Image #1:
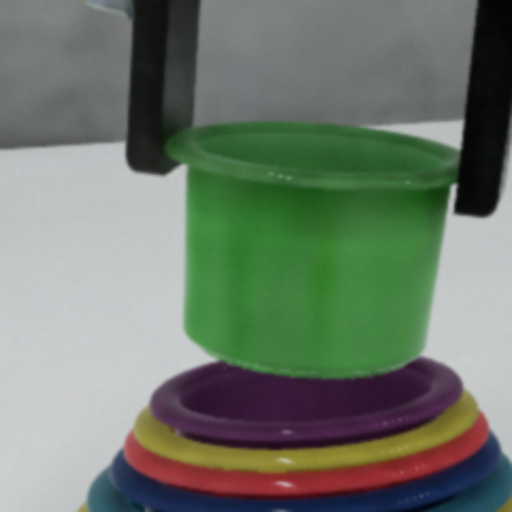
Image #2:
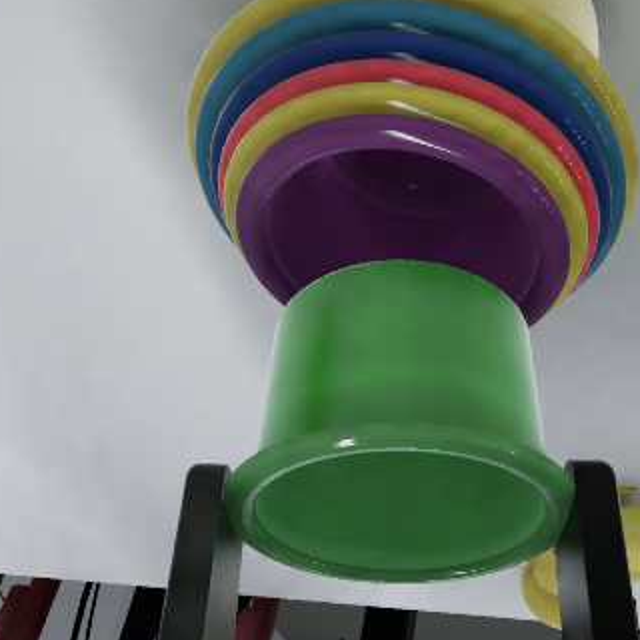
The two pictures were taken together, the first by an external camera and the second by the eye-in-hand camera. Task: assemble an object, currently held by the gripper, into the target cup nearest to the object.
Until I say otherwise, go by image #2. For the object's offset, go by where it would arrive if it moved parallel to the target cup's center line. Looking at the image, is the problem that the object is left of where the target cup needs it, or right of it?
It's right of it.
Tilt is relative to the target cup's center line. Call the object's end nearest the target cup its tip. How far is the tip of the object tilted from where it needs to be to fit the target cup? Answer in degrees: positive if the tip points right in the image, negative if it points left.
-8°
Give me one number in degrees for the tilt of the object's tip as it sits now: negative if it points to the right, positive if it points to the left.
+8°
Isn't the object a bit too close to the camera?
No
